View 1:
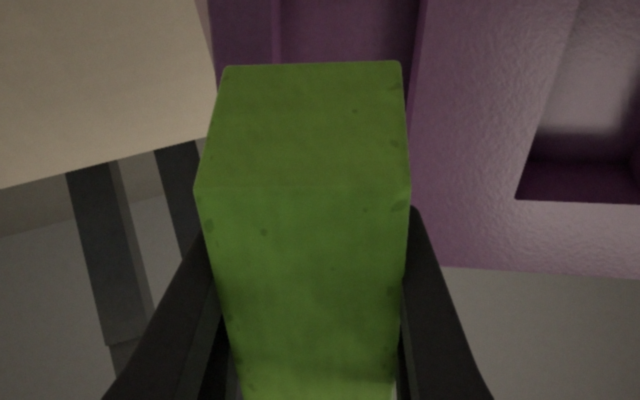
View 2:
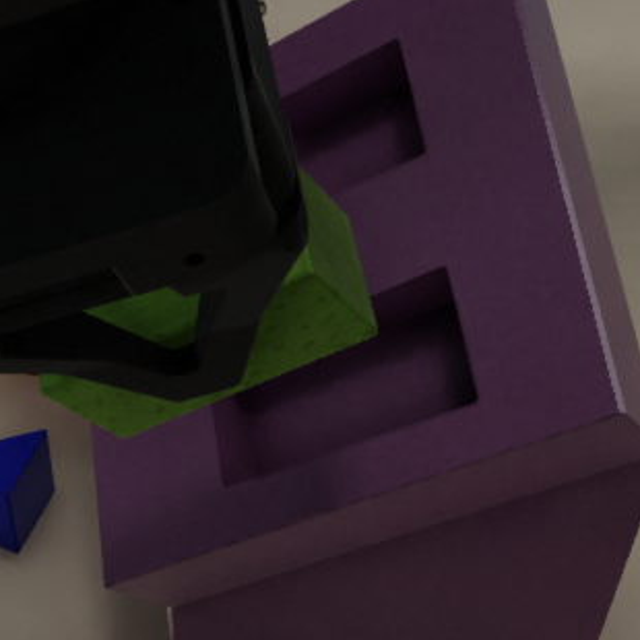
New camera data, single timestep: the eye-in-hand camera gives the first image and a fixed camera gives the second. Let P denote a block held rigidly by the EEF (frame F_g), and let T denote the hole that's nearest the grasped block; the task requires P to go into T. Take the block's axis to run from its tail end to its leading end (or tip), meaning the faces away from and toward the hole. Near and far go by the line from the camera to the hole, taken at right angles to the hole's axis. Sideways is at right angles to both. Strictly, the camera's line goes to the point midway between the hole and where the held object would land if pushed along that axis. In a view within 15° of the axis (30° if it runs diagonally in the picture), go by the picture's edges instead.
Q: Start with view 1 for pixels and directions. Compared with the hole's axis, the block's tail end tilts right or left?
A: Right

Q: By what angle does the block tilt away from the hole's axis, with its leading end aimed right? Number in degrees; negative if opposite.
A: -2

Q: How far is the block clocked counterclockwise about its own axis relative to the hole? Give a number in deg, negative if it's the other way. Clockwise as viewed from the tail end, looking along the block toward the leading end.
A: +3

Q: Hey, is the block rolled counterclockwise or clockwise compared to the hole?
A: Counterclockwise

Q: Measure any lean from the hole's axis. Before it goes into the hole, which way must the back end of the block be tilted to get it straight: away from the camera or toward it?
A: The back end must be tilted 3° toward the camera.

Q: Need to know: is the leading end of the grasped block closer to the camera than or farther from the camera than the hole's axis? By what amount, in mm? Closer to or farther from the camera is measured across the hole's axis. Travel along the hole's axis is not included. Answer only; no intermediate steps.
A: 0.2 mm closer

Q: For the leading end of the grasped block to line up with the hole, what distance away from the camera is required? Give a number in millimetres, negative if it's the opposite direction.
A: +0.2
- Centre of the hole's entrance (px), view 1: (342, 82)
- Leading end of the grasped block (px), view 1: (317, 198)
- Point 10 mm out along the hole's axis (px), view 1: (340, 107)
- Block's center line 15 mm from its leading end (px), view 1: (313, 261)
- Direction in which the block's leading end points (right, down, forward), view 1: [0.04, -0.72, 0.70]
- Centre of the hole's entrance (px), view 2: (332, 382)
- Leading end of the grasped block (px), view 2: (234, 333)
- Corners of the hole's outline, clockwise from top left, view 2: (206, 365), (449, 263), (478, 401), (222, 493)
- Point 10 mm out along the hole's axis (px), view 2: (310, 368)
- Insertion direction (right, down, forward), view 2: [0.55, 0.25, 0.80]
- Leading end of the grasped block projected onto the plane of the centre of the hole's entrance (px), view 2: (332, 393)
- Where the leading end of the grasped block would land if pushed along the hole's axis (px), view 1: (330, 81)
